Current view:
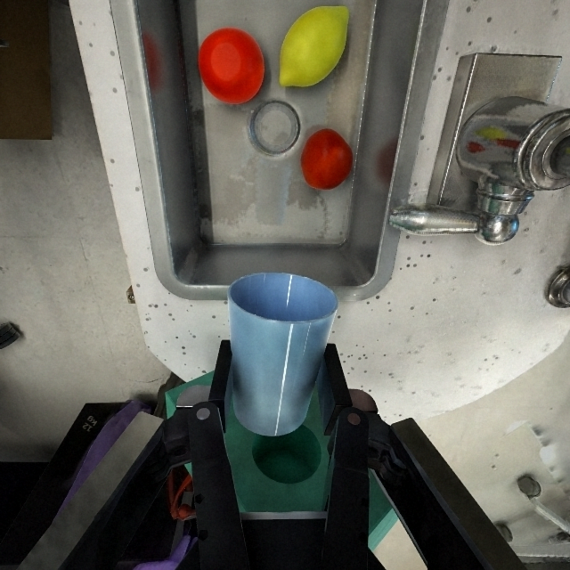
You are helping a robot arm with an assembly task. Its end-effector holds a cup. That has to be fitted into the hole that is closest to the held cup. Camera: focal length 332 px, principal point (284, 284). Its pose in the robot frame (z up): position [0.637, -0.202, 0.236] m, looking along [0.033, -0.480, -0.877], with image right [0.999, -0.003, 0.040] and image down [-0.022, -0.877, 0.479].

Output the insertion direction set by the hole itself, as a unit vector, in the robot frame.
[-0.11, -0.99, 0.00]
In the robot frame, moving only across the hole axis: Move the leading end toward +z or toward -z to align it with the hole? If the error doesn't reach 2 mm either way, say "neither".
-z
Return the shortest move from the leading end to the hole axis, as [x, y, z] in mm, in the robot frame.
[14.6, -1.6, -11.8]
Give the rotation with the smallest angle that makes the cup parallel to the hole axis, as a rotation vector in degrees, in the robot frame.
[4, 0, 0]
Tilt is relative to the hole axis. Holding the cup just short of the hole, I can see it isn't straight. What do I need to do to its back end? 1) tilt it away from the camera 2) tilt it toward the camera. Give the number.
2
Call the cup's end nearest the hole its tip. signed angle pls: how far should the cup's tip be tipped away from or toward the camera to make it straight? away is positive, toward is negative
+4°
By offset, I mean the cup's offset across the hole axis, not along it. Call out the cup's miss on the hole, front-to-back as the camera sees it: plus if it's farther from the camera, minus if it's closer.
-14 mm
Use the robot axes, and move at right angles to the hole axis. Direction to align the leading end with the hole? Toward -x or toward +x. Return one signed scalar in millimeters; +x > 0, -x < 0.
15
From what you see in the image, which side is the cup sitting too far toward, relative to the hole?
The left
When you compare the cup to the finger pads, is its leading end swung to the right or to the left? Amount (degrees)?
2° left
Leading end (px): (270, 406)
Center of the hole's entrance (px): (286, 448)
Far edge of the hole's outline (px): (290, 420)
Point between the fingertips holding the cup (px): (275, 354)
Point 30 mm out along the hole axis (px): (292, 415)
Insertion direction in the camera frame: [-0.11, 0.87, 0.47]
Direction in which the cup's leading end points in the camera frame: [-0.11, 0.90, 0.41]
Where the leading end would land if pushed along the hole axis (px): (262, 466)
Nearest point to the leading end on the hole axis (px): (296, 391)
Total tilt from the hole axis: 4°
